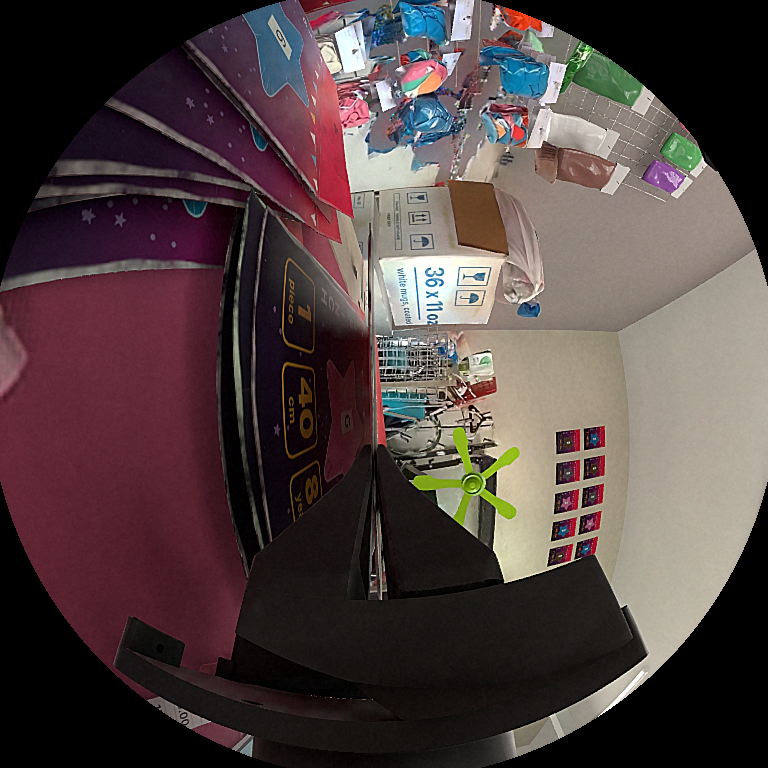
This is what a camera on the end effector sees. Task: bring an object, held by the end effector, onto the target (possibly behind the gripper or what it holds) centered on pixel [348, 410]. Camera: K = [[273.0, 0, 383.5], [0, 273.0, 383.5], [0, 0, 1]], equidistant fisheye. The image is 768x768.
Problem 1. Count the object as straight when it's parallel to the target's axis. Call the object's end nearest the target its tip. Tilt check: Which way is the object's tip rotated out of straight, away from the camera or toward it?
The tip is rotated 8° toward the camera.
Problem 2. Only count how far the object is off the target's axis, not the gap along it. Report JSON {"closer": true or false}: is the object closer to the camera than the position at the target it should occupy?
{"closer": false}
